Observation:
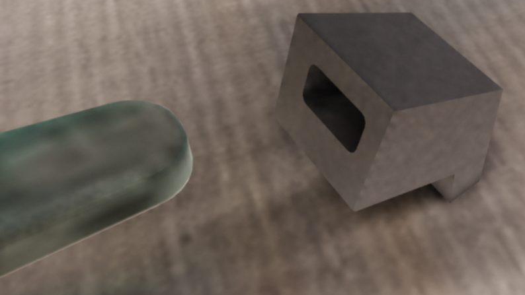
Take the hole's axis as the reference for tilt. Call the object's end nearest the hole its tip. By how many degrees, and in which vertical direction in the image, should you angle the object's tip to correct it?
10° down
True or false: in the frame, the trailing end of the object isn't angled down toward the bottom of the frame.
False
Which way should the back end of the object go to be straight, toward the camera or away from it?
Toward the camera, by 10°.
